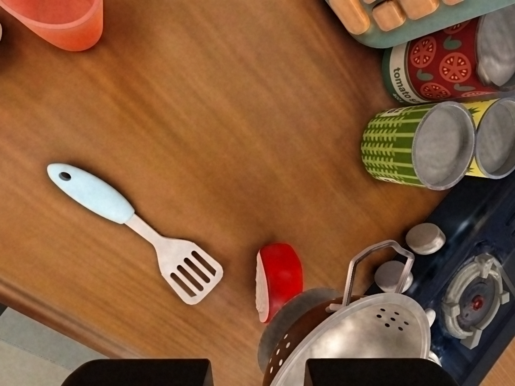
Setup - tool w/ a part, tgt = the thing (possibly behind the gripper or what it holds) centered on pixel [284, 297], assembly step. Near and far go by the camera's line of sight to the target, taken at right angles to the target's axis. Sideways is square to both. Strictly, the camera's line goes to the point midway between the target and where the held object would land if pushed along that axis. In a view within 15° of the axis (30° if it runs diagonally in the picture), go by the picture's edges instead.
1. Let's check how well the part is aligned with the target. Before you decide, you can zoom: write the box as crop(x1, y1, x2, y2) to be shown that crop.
crop(240, 236, 390, 386)
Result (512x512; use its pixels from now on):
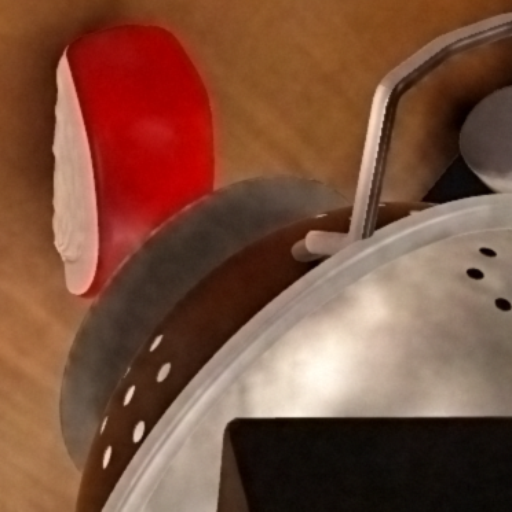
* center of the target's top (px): (152, 210)
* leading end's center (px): (225, 339)
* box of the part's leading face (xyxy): [57, 172, 369, 499]
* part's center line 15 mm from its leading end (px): (282, 407)
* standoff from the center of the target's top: 38.8 mm
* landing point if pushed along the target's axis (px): (126, 218)

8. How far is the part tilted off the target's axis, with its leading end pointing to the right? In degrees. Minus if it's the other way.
-0.7

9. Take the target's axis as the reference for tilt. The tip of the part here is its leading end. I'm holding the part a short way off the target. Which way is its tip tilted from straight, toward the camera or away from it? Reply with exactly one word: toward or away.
toward

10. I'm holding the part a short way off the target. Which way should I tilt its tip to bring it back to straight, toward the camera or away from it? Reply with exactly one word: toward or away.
away
